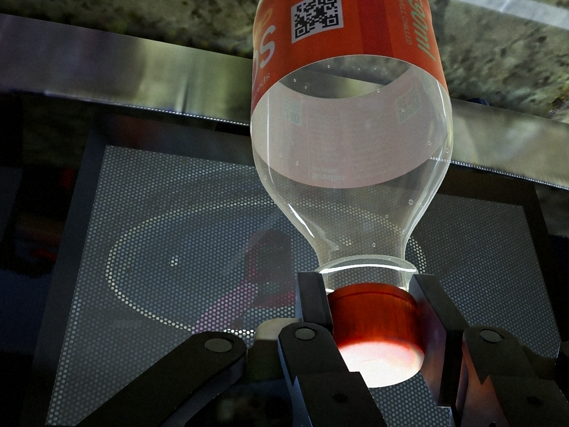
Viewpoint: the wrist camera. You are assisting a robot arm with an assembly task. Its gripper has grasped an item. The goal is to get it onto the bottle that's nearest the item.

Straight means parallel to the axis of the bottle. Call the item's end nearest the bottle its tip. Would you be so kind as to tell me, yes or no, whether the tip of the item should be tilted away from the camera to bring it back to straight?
No

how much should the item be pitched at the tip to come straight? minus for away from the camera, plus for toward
+11°

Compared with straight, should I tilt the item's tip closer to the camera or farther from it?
Closer to the camera.
